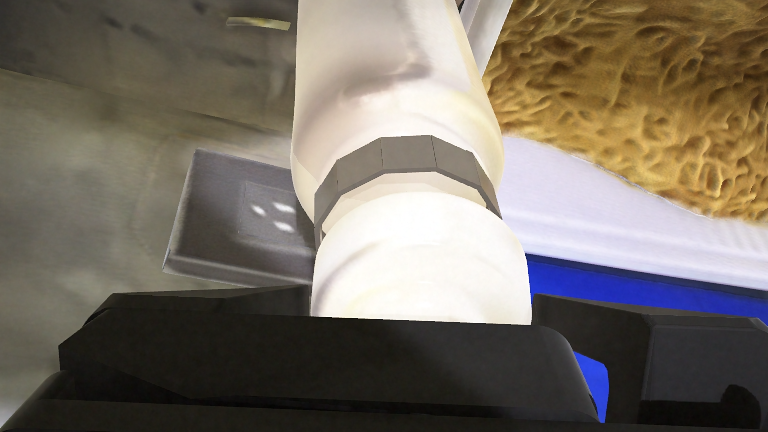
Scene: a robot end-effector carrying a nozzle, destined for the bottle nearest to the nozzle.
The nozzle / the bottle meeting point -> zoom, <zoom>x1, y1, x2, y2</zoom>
<zoom>310, 22, 720, 432</zoom>
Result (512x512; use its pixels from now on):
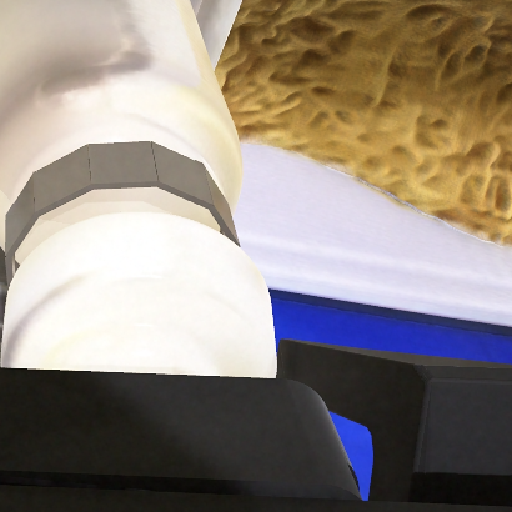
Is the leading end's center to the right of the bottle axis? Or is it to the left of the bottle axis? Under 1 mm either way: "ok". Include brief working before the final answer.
Leading end at (138, 316), bottle at (122, 275)
Gap along the axis ≈ 11.7 mm
Pushed straight on, it lands at (133, 276)
Its miss has a component of 9.9 px to the right
Scale that way ≈ 4.73 px/mm
Offset = 9.9 / 4.73 = 2.1 mm
Answer: Right
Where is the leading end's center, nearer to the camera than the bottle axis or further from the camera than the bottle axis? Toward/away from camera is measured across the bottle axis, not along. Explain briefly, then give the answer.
Leading end at (138, 316), bottle at (122, 275)
Gap along the axis ≈ 11.7 mm
Pushed straight on, it lands at (133, 276)
Its miss has a component of 3.0 px further from the camera
Scale that way ≈ 3.42 px/mm
Offset = 3.0 / 3.42 = 0.9 mm
Answer: Further
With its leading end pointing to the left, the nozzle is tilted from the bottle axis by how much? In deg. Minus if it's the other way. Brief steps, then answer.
Leading end at (138, 316)
10 mm back along its center line: (138, 353)
If it were straight, that would be at (143, 353)
The difference has a component of 5.3 px to the left
At about 5.15 px/mm, that's 5.3 / 5.15 = 1.0 mm
Its tail end leans asin(1.0 / 10) = 6° that way, so its leading end points to the right
Answer: -6
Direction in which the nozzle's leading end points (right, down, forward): [0.04, -0.67, 0.75]
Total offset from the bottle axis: 2.3 mm
